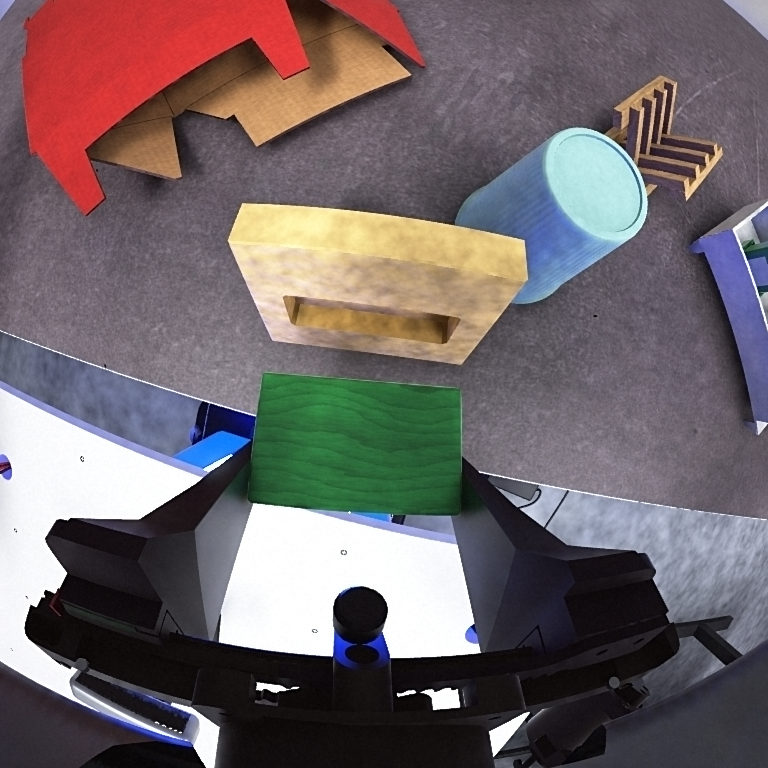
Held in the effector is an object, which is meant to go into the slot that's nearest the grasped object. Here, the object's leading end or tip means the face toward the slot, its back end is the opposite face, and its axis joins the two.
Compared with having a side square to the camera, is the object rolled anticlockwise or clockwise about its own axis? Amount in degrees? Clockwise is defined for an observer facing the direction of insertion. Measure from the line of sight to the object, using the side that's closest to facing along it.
Clockwise, 2°

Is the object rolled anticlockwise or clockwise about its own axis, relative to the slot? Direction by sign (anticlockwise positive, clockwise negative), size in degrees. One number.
-2

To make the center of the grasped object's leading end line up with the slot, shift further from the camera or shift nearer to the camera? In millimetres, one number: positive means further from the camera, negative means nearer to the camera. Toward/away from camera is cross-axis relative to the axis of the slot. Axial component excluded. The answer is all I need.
+9

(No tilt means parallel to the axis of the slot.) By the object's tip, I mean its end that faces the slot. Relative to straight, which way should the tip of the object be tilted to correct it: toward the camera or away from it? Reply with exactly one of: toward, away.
toward

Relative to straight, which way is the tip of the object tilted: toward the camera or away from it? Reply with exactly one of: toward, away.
away

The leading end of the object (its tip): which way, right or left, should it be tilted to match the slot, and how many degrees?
Right, 3°

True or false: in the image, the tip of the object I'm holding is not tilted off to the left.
False
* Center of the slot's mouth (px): [370, 320]
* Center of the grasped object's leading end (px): [360, 390]
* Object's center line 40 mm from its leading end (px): [354, 495]
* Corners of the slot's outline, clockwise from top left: [281, 294], [462, 318], [445, 344], [291, 325]
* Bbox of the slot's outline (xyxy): [281, 294, 462, 344]
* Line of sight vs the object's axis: 72°
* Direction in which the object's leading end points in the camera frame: [0.05, -0.94, 0.33]
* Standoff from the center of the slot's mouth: 34 mm
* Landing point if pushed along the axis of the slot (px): [371, 311]
